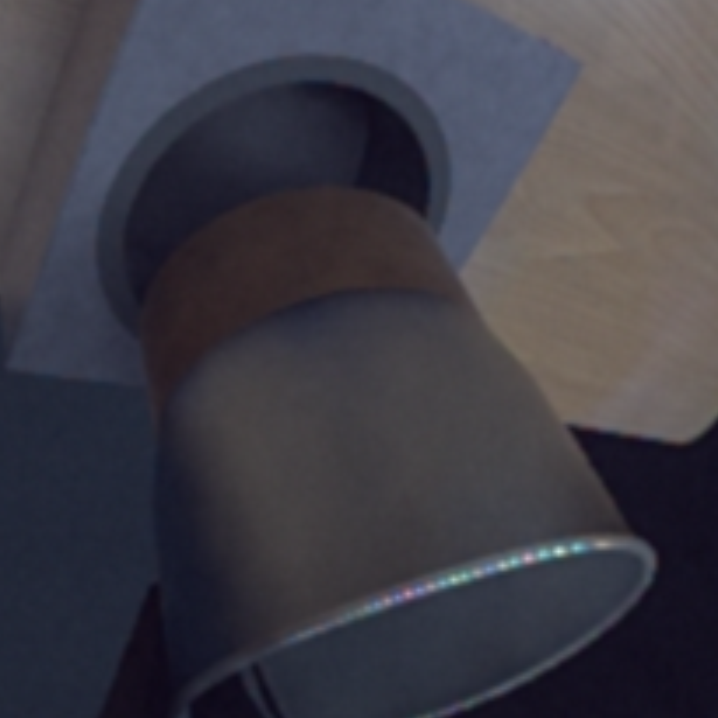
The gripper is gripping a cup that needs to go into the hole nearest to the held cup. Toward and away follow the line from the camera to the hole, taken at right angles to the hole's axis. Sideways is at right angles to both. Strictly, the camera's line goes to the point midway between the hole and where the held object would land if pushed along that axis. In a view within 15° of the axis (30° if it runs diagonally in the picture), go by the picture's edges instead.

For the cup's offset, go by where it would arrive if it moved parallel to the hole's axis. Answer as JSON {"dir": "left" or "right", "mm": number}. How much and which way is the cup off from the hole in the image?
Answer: {"dir": "left", "mm": 7}

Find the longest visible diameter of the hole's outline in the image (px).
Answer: 328

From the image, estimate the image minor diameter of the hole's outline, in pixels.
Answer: 249

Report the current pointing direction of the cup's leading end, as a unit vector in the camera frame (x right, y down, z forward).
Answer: [-0.19, -0.60, 0.78]

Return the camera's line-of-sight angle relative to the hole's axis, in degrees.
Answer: 41

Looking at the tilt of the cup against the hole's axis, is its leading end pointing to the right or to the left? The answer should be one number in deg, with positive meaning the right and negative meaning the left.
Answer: 7

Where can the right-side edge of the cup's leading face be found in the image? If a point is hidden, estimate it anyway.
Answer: (440, 246)

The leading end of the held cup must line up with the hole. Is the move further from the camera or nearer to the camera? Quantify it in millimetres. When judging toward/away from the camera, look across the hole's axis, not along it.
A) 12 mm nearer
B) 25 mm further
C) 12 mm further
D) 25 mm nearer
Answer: A

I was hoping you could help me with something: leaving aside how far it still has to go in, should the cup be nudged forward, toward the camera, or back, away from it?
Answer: forward

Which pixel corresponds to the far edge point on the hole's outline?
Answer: (338, 327)

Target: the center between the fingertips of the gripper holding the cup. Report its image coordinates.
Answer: (191, 589)

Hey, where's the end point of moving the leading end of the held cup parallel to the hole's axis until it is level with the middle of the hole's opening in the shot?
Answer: (278, 281)

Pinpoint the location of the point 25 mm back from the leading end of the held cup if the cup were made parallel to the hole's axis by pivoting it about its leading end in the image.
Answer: (342, 397)

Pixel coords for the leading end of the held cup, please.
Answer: (297, 315)

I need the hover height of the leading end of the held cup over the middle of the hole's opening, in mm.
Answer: 12

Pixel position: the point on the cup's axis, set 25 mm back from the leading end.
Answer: (328, 403)

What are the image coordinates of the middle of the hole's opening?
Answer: (285, 233)
